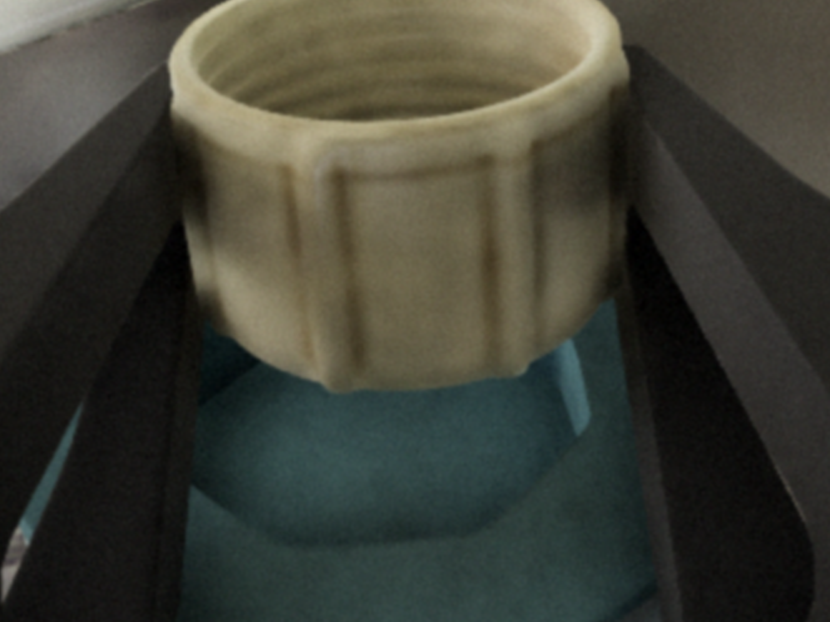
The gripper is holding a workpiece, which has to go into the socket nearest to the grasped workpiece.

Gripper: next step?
Tilt the workpiece's back end 7 degrees towards the camera, pivoting on its leading end. Shift the workpiece 4.7 mm left. Then guide it straight in.
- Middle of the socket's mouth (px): [370, 384]
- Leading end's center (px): [411, 283]
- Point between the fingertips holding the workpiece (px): [402, 107]
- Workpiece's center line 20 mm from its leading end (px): [397, 86]
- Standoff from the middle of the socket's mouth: 13.3 mm
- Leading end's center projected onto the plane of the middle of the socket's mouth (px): [418, 385]
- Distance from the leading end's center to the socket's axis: 4.8 mm
